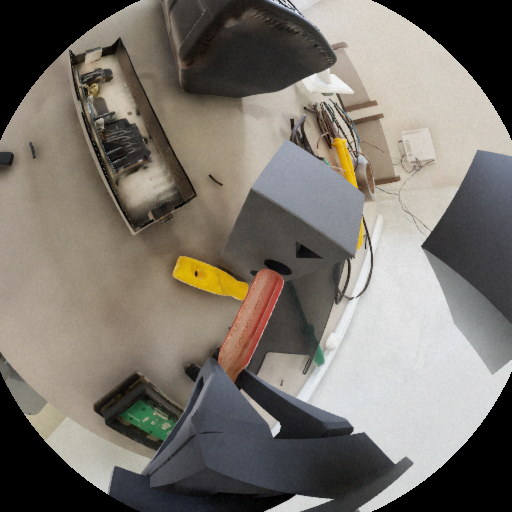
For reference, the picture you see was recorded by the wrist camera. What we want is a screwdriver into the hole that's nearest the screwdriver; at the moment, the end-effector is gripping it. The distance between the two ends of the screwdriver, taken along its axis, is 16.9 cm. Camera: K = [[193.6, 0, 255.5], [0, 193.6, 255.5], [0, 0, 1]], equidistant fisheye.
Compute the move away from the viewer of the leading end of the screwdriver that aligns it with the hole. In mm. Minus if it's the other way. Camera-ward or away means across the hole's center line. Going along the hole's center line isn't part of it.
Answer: -0.3
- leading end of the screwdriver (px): (273, 271)
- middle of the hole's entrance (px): (277, 267)
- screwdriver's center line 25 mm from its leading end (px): (257, 308)
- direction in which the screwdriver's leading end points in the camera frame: [0.41, -0.83, 0.37]
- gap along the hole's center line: 3.7 mm
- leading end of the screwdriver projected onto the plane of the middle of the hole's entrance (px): (275, 266)
